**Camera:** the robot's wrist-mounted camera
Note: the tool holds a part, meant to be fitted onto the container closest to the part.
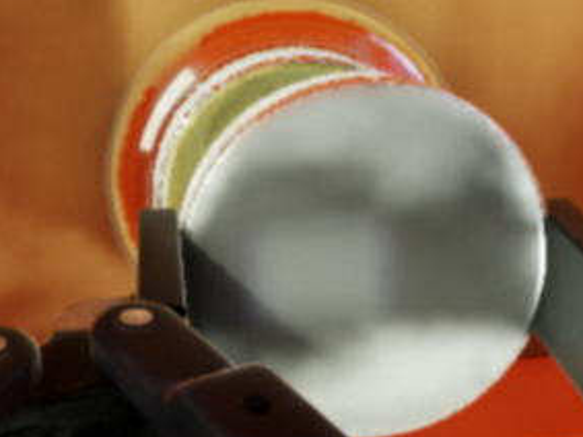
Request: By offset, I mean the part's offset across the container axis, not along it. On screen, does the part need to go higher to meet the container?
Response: Yes
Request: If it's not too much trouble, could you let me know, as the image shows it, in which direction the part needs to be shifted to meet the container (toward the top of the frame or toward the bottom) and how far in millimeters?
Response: Toward the top of the frame, 4.1 mm
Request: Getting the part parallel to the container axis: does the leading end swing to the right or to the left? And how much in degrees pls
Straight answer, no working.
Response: right, 1°
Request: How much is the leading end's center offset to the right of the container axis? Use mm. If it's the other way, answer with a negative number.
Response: 6.7
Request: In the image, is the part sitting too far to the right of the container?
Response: Yes
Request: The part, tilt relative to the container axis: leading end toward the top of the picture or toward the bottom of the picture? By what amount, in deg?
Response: down, 2°
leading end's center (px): (351, 247)
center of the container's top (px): (299, 201)
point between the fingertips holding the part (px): (349, 242)
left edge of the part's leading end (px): (176, 247)
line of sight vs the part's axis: 17°
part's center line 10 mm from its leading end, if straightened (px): (361, 262)
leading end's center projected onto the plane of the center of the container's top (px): (332, 221)
